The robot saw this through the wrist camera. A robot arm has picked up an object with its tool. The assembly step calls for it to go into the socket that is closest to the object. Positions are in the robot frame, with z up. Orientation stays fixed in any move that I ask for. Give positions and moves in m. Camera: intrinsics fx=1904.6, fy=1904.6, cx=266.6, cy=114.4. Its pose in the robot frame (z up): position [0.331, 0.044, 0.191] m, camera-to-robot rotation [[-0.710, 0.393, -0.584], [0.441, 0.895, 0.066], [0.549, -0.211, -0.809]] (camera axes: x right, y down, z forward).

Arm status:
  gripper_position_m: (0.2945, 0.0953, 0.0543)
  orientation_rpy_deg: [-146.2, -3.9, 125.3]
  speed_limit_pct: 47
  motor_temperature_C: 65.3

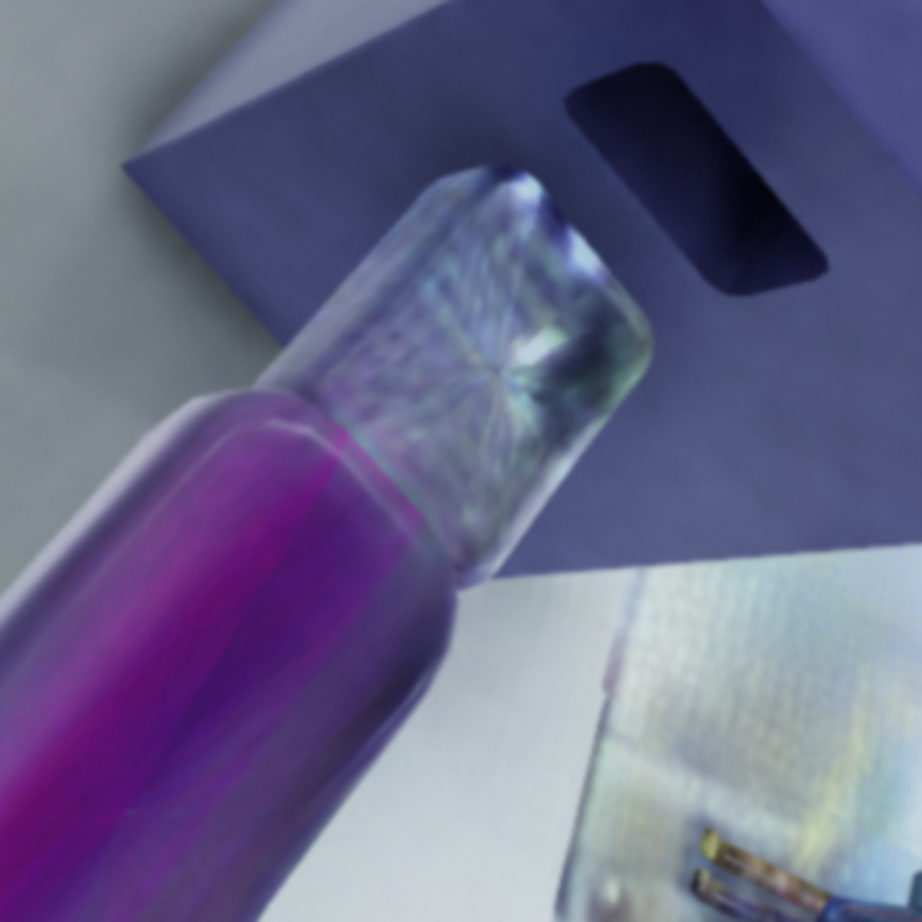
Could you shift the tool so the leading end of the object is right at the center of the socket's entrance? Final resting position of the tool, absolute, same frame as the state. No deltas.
(0.2866, 0.0946, 0.0651)
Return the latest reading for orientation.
[-146.2, -3.9, 125.3]
